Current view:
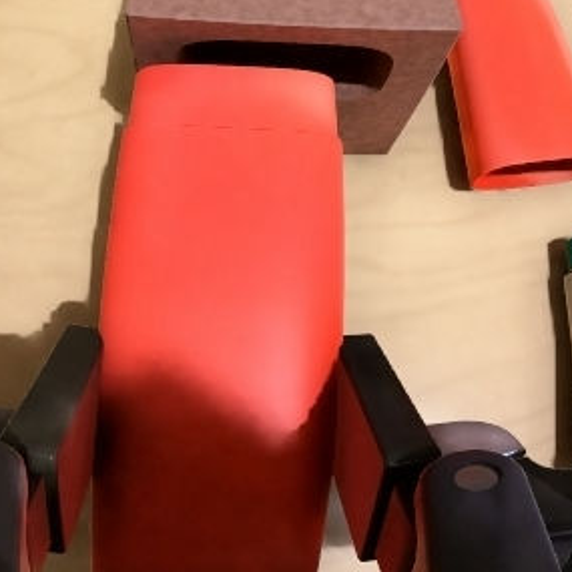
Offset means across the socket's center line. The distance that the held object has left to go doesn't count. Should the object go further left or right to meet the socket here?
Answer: right

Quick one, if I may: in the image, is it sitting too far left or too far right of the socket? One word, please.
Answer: left

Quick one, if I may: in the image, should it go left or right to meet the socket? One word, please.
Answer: right

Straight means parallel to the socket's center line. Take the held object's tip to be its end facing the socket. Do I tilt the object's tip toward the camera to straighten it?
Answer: No.

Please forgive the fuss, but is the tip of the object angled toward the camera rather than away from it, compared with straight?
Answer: Yes

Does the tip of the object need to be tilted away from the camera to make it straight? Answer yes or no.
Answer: yes
